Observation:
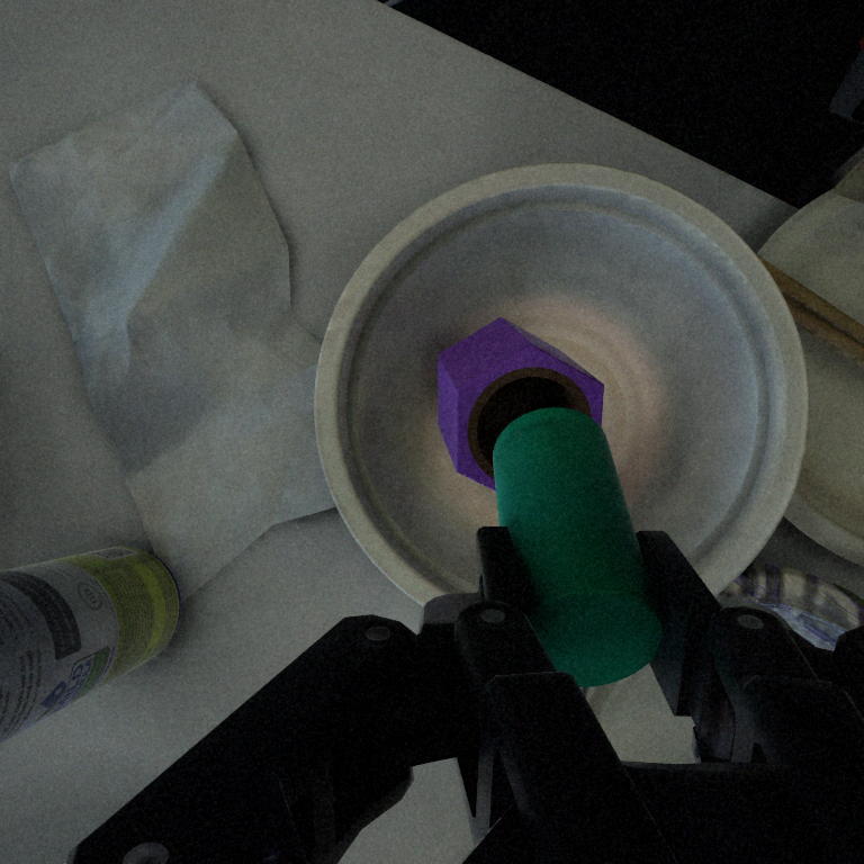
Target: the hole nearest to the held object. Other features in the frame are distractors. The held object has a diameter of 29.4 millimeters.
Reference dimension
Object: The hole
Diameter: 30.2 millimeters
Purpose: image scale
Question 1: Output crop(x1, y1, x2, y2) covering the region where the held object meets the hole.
crop(380, 170, 830, 620)
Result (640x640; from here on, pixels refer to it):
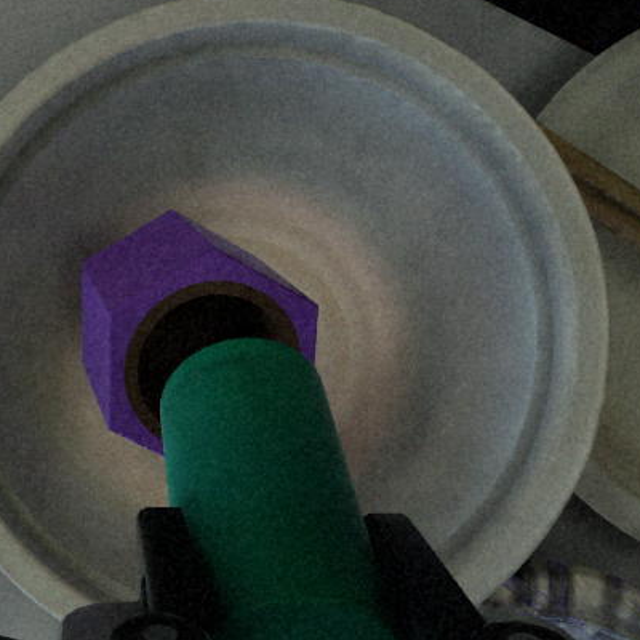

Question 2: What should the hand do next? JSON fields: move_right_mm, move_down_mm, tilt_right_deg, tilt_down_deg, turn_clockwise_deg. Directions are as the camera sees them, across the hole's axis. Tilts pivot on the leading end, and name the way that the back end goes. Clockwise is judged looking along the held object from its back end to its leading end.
{"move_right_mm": -0.4, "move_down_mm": 0.0, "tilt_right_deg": 6, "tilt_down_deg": -18, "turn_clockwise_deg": 0}
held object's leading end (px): (241,403)
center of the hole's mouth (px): (213,368)
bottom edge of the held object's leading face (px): (234,465)
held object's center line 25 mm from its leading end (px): (260,499)
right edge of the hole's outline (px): (287,366)
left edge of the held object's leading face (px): (159,401)
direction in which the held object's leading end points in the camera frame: [0.00, -0.60, 0.80]
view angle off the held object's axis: 39°
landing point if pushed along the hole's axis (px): (215,368)
